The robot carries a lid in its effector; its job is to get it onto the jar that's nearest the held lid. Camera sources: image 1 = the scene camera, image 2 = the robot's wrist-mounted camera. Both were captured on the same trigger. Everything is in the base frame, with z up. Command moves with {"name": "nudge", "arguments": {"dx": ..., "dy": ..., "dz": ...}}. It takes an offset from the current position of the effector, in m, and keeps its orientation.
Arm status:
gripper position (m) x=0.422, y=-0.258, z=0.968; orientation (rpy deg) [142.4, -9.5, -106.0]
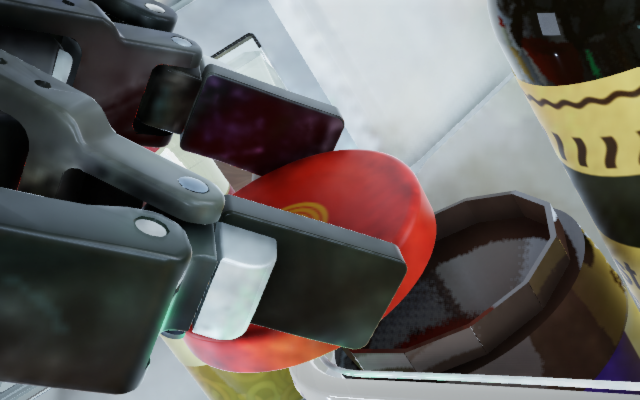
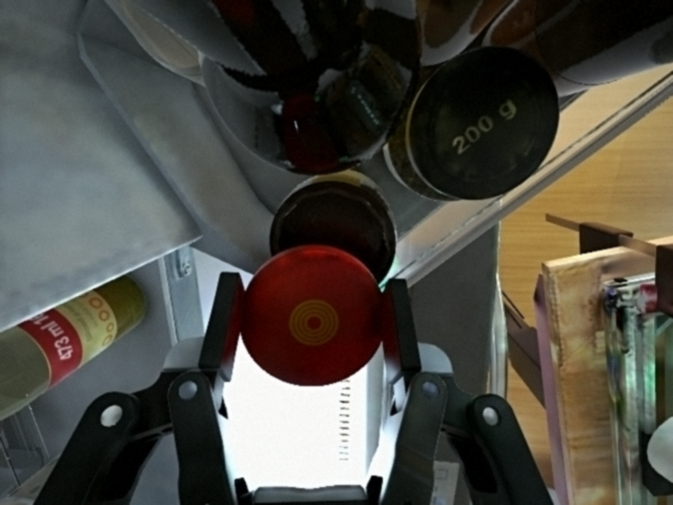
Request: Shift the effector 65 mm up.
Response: {"name": "nudge", "arguments": {"dx": 0.000, "dy": 0.000, "dz": 0.065}}

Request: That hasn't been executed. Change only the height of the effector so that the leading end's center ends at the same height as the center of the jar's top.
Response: {"name": "nudge", "arguments": {"dx": 0.000, "dy": 0.000, "dz": -0.014}}
